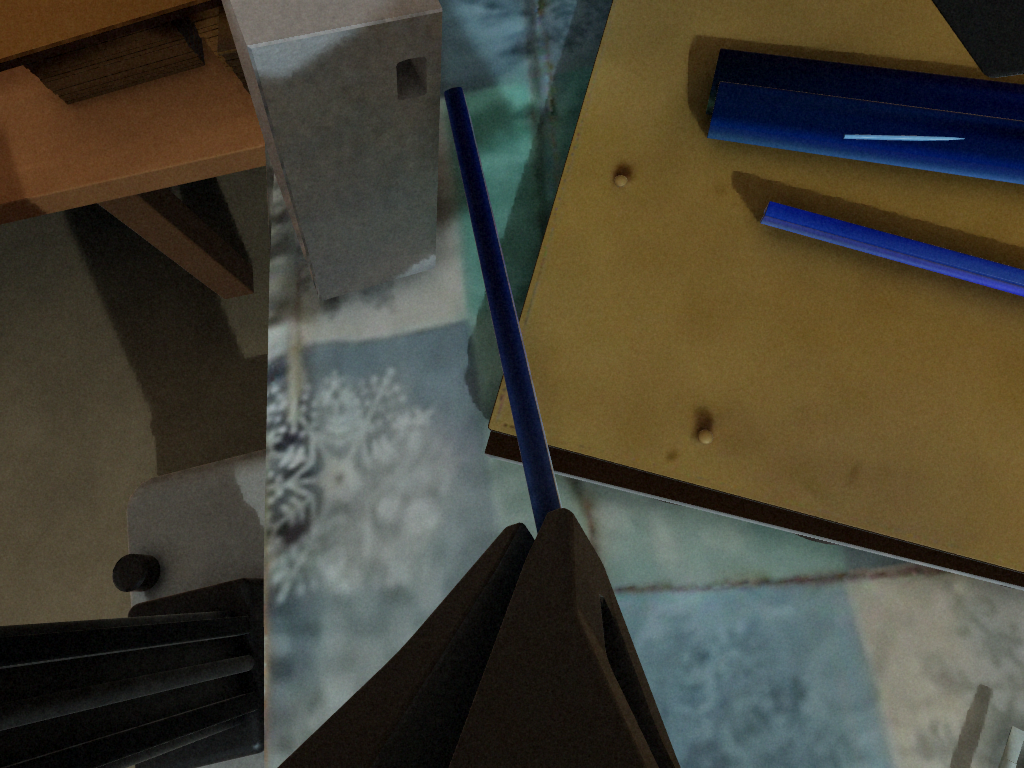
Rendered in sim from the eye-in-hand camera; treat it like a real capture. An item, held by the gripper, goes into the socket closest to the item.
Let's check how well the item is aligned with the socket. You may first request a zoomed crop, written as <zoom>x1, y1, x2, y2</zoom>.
<zoom>380, 0, 580, 200</zoom>
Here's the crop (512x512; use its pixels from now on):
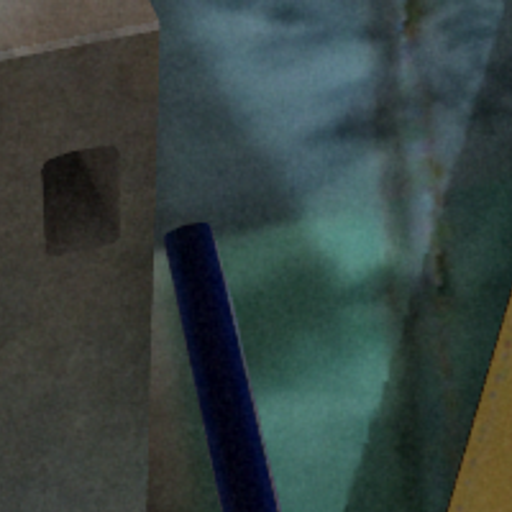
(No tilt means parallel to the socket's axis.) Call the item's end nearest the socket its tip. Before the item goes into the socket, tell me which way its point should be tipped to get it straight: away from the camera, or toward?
Toward
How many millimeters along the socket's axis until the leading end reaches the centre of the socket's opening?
6.1 mm
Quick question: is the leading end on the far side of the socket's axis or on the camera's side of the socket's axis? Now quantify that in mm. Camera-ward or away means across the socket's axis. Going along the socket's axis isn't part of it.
Far side, 6.6 mm
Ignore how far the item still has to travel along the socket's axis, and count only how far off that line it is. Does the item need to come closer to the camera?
Yes.
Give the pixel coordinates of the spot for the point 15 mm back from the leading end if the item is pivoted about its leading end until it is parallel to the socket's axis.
(257, 388)
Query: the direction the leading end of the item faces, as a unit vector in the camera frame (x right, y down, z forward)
[-0.19, -0.86, 0.47]
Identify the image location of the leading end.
(196, 263)
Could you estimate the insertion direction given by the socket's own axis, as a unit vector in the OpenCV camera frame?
[-0.38, -0.87, 0.31]
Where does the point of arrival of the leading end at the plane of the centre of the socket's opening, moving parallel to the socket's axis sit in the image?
(173, 214)
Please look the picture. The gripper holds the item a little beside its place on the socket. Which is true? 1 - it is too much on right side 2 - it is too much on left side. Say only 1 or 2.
1
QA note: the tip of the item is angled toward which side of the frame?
Right
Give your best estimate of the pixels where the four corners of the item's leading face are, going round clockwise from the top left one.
(160, 230), (208, 216), (231, 295), (185, 308)
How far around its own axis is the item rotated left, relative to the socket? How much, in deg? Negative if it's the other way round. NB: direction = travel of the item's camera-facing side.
14.8
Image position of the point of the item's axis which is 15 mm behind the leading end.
(222, 377)
